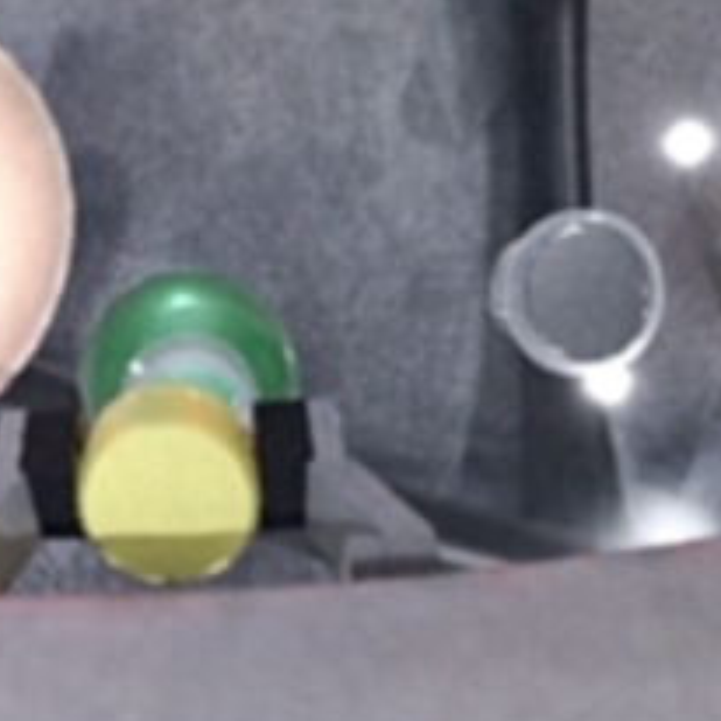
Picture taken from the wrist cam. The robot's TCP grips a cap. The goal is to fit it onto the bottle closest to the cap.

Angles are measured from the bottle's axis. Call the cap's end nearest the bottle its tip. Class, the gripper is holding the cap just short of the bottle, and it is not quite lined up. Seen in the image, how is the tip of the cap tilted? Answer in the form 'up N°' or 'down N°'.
up 9°

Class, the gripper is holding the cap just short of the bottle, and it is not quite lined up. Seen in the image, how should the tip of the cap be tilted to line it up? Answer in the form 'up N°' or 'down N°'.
down 9°

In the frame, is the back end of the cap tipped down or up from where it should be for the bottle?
down

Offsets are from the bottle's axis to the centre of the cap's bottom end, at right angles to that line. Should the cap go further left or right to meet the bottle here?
right

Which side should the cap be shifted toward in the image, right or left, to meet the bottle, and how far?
Right, 3.5 mm

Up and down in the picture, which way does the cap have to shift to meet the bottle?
Up

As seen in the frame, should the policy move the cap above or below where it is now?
Above
